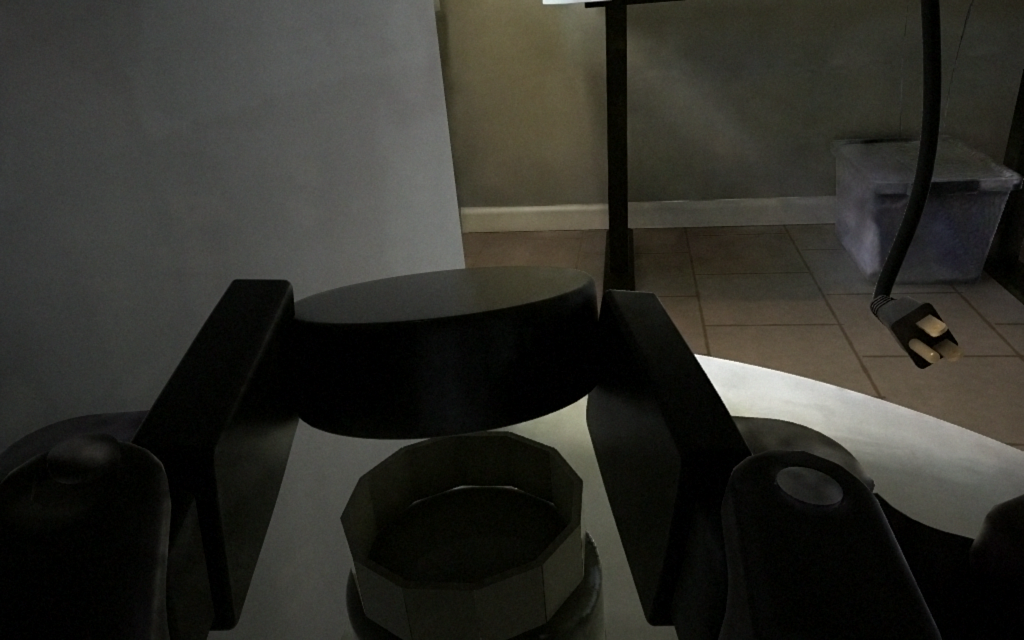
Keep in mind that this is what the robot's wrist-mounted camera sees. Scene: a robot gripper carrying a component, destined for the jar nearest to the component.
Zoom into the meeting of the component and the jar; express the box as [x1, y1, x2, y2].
[210, 200, 650, 640]
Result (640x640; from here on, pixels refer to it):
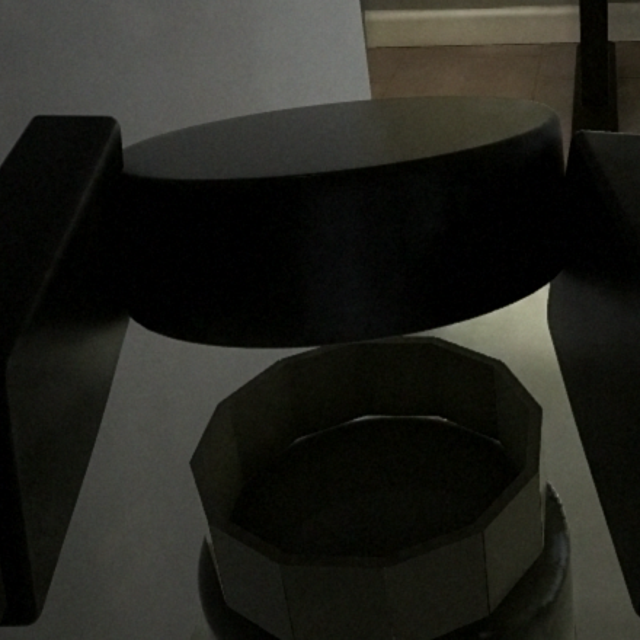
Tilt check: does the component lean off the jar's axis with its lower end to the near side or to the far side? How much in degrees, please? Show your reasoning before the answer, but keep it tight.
If it were straight, the component would be seen about 60° from end-on
It's seen about 74° from end-on
Its upper end leans 74 - 60 = 14° to the far side, so its lower end points to the near side
Final answer: near side, 14 degrees
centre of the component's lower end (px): (349, 270)
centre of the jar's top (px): (367, 435)
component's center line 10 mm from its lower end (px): (337, 173)
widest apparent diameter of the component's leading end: 449 px
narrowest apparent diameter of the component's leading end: 127 px
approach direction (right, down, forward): [0.08, 0.90, 0.43]
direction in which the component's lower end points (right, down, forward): [0.10, 0.97, 0.20]
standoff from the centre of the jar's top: 20.8 mm
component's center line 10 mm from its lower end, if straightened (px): (337, 181)
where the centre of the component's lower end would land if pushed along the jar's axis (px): (371, 435)
